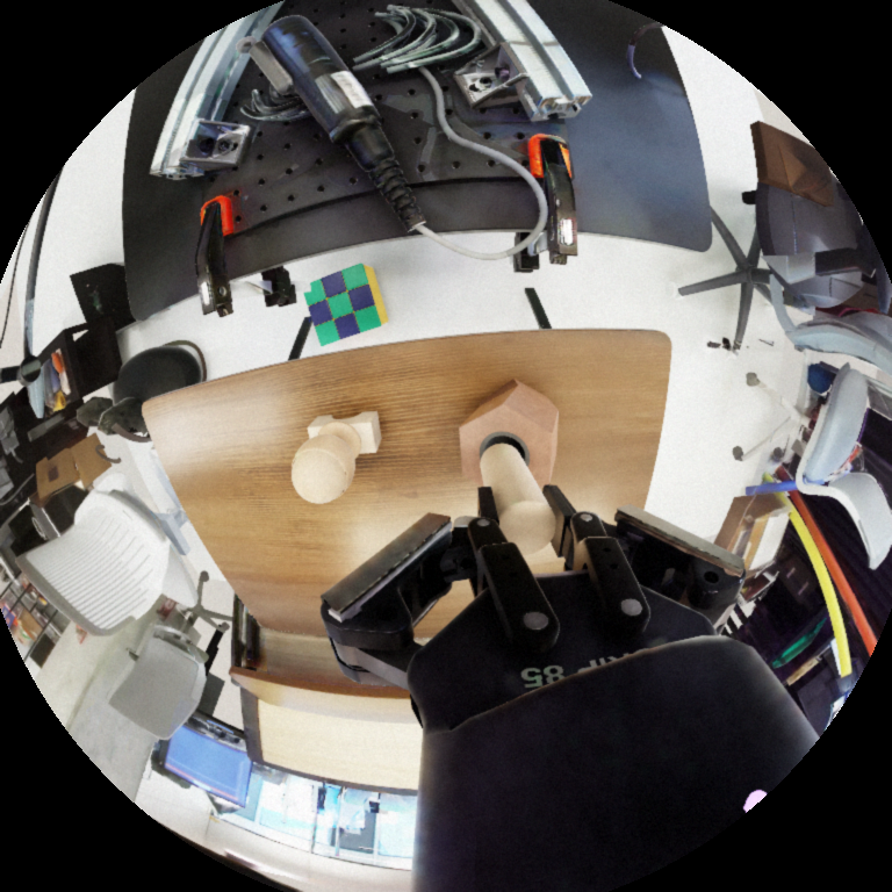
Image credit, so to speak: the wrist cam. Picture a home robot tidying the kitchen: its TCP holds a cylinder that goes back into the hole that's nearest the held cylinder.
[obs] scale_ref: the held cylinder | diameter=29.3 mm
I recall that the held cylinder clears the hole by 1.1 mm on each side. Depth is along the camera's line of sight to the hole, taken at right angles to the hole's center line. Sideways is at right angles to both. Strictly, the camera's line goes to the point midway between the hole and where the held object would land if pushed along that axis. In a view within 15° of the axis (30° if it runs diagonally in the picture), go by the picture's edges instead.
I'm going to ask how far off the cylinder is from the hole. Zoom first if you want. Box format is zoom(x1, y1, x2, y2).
zoom(380, 390, 560, 570)
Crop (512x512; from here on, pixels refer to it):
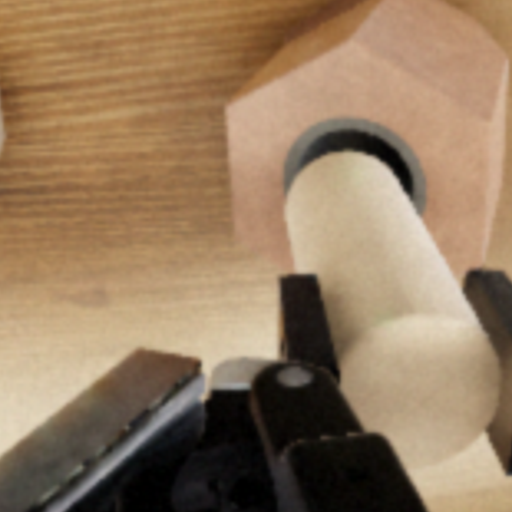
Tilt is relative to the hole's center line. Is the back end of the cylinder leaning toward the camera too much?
Yes
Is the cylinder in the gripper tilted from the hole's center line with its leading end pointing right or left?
Left
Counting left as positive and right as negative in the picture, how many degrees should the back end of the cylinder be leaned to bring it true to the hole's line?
16°
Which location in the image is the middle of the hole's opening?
[353, 186]
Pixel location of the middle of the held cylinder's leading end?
[344, 207]
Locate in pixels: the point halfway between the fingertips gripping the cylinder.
[386, 317]
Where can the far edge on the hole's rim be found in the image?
[327, 232]
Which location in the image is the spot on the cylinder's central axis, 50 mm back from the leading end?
[376, 292]
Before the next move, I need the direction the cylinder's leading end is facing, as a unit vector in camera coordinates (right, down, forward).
[0.03, -0.29, 0.96]
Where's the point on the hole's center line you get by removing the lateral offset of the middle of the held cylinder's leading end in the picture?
[343, 204]
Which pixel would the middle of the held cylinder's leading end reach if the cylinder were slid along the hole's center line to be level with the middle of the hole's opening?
[354, 189]
